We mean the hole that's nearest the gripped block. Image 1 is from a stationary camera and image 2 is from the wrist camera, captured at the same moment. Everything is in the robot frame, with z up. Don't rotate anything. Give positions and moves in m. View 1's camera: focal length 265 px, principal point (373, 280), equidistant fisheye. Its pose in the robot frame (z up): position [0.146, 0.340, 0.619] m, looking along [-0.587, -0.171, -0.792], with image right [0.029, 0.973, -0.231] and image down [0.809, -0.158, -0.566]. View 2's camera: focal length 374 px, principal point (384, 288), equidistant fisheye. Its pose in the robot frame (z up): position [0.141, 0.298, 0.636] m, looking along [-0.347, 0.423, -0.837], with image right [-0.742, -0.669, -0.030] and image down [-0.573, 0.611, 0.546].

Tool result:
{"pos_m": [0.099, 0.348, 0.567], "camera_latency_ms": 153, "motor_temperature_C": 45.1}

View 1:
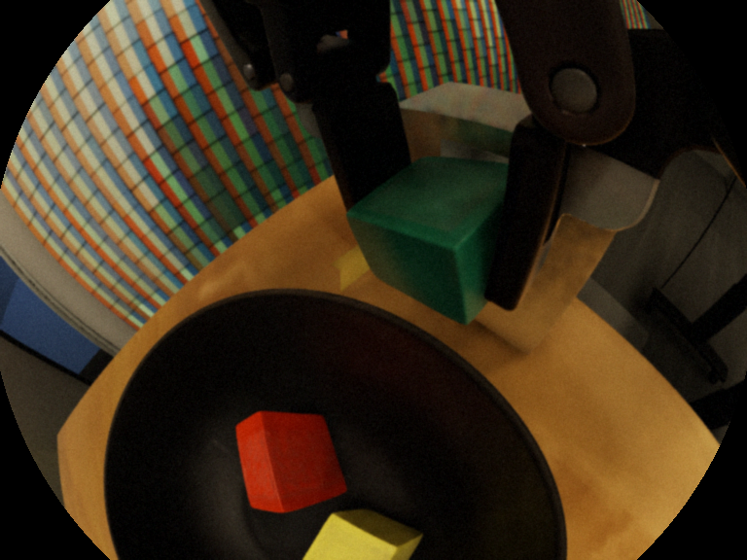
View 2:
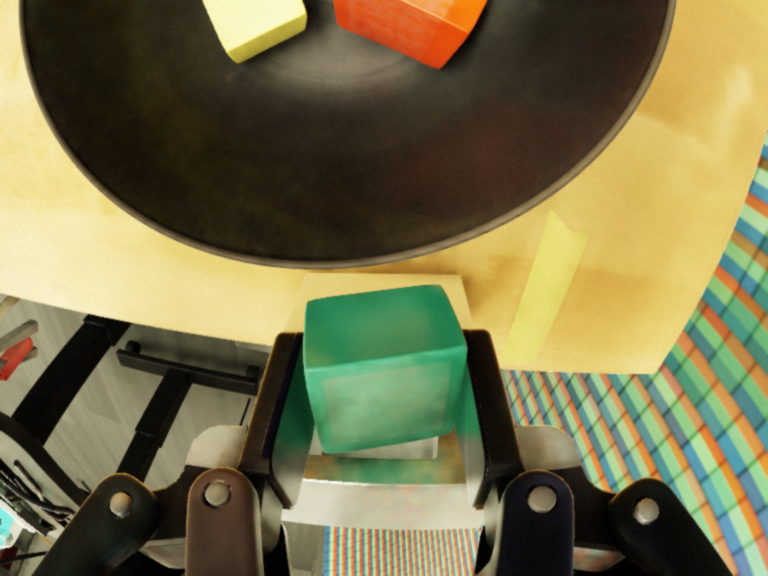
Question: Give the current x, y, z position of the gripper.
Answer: [0.099, 0.348, 0.567]
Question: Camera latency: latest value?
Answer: 153 ms
